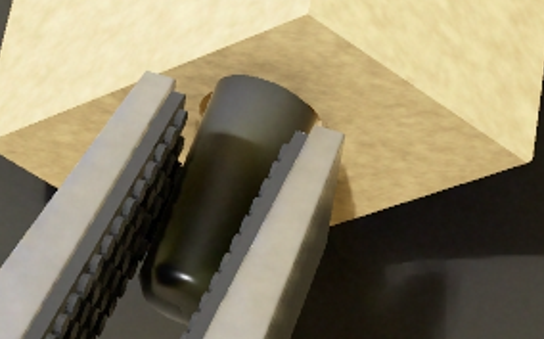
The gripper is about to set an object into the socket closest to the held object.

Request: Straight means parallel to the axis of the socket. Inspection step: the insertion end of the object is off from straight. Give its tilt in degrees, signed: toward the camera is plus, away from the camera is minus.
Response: 3°
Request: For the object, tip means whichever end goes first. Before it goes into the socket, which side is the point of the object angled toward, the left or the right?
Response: It's angled toward the right.
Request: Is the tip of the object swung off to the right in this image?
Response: Yes.
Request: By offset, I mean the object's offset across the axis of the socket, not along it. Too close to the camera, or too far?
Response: Too close.
